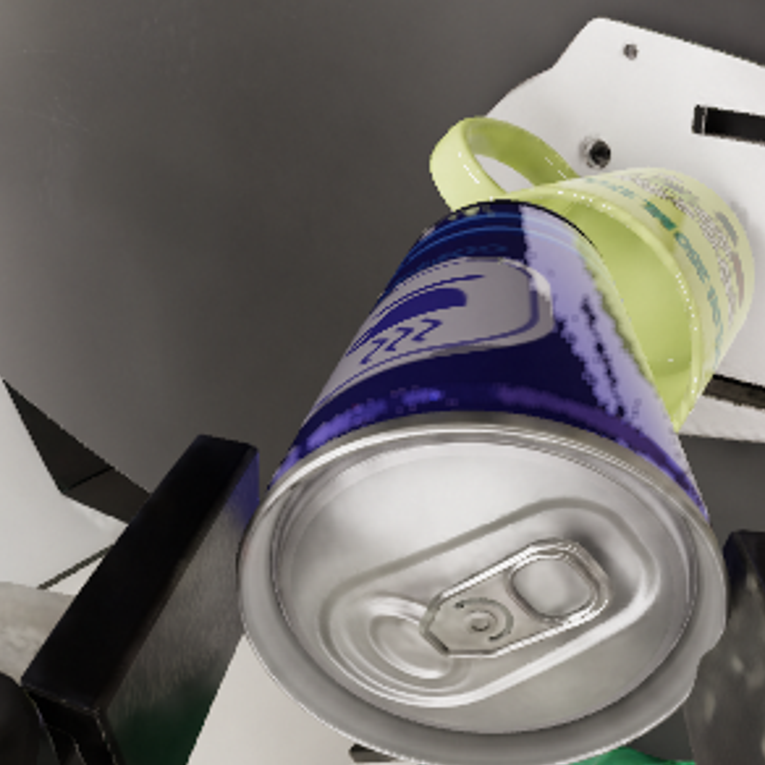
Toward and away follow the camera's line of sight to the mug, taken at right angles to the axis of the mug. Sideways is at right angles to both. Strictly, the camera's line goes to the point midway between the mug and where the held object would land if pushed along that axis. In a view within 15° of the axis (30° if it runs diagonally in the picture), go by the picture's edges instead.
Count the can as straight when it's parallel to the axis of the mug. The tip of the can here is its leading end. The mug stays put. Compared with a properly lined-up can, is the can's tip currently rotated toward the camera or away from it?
The tip is rotated 21° away from the camera.
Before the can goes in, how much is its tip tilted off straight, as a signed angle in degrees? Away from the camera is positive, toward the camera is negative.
+21°
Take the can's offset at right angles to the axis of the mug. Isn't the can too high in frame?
Yes
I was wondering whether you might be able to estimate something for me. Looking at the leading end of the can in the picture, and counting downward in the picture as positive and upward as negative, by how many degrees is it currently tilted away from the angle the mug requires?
-18°
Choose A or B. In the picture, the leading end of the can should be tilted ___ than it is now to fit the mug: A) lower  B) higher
A
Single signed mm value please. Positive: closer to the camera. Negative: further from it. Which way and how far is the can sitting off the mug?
10.2
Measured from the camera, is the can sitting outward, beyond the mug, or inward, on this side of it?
Inward
